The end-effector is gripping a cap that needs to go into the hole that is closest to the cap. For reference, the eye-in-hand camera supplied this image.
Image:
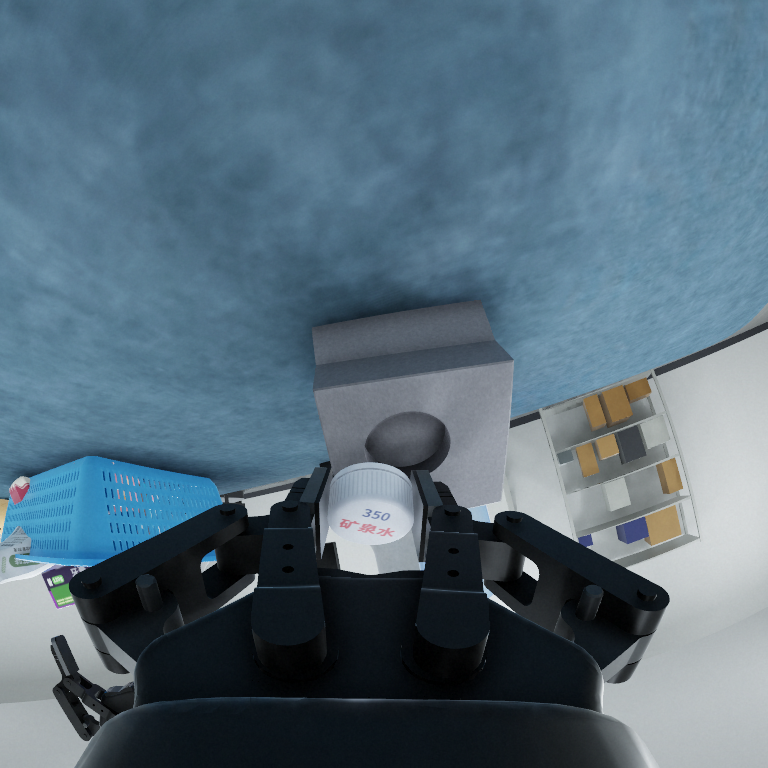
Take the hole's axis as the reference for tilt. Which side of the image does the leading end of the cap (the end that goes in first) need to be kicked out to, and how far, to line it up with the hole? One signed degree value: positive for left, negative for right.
6°
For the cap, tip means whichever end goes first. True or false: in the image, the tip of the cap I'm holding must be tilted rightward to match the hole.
False
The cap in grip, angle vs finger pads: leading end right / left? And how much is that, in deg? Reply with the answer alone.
0 deg
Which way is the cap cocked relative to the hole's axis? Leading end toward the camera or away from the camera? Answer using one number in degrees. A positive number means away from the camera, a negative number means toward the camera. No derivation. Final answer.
-5
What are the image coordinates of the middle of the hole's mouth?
(408, 448)
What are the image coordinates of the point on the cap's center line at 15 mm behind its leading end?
(370, 520)
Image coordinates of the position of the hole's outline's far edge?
(412, 479)
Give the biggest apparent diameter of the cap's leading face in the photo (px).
82 px
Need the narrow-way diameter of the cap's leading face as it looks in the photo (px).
52 px
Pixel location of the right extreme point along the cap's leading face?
(412, 486)
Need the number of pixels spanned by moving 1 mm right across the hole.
2.3
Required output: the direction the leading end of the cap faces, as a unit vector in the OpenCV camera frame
[-0.01, -0.56, 0.83]
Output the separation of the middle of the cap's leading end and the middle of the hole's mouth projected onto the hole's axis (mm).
20.4 mm
